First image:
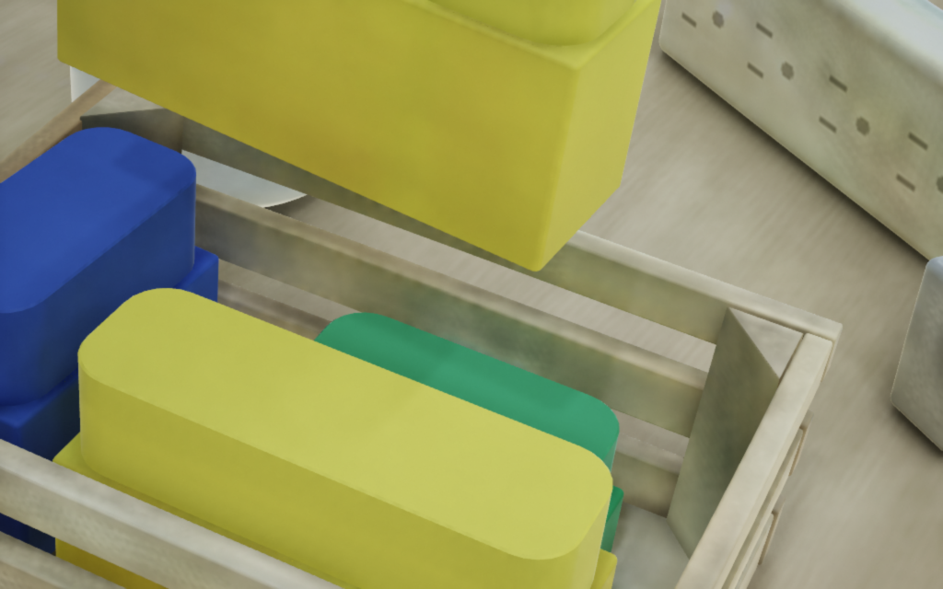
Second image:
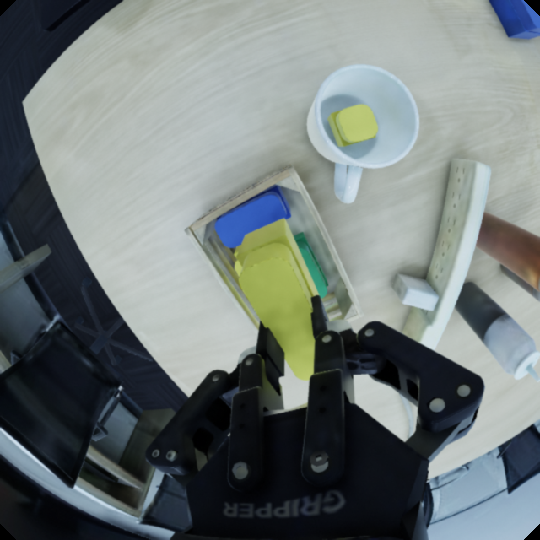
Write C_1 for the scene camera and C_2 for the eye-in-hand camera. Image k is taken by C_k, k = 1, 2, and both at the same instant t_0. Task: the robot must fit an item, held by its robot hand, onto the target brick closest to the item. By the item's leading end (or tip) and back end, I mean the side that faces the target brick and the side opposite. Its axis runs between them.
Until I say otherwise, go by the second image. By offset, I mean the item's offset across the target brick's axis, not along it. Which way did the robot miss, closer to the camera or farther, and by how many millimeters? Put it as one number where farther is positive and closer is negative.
-24.2 mm
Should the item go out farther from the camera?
Yes
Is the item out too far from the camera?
No
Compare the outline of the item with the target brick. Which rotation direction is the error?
Clockwise
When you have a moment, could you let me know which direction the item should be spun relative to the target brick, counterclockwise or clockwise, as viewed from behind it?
Counterclockwise
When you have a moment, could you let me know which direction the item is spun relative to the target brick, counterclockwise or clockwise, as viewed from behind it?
Clockwise
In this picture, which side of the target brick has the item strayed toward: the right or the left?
It has strayed toward the left.
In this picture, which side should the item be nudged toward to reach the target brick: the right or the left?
It should be nudged toward the right.
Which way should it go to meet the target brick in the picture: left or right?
Right
